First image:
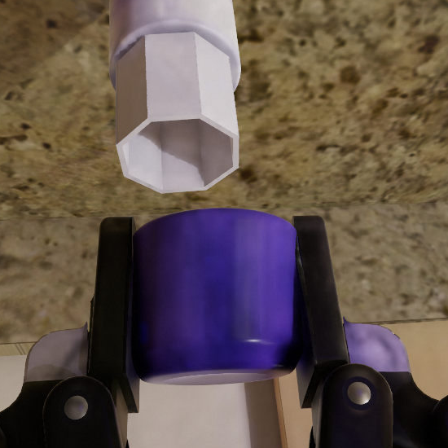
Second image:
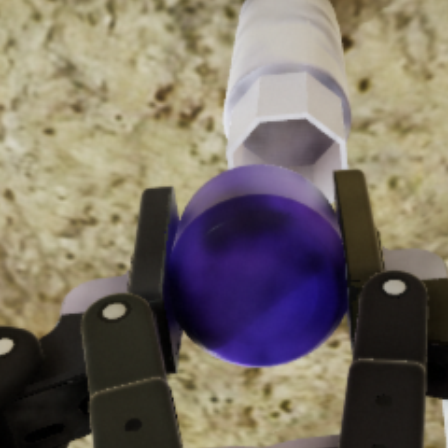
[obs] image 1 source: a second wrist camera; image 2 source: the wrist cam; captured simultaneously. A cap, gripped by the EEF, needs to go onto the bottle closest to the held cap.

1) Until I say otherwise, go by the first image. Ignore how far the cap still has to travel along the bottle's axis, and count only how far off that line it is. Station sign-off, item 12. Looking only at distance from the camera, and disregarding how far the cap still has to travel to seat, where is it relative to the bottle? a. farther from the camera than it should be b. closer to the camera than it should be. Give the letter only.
b

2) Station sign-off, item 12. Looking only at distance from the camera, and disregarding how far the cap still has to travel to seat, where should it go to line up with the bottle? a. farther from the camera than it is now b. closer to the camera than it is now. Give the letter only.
a

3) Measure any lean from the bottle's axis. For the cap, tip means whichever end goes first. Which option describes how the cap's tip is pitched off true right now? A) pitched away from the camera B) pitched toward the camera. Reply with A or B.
B

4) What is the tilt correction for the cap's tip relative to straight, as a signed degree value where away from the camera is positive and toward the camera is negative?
+13°

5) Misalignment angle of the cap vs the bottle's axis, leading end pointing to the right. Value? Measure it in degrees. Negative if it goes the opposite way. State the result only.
2

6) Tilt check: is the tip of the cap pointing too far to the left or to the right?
right
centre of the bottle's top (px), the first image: (179, 157)
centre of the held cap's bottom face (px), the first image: (214, 234)
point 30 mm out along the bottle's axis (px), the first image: (186, 263)
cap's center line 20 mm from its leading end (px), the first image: (218, 324)
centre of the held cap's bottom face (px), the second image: (259, 240)
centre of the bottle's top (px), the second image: (288, 168)
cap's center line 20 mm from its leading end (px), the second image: (257, 271)
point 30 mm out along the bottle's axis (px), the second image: (287, 231)
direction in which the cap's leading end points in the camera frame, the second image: [-0.06, -0.28, 0.96]
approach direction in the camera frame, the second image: [-0.04, -0.49, 0.87]
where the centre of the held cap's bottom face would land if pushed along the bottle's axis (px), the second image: (263, 186)
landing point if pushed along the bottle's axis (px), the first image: (206, 143)
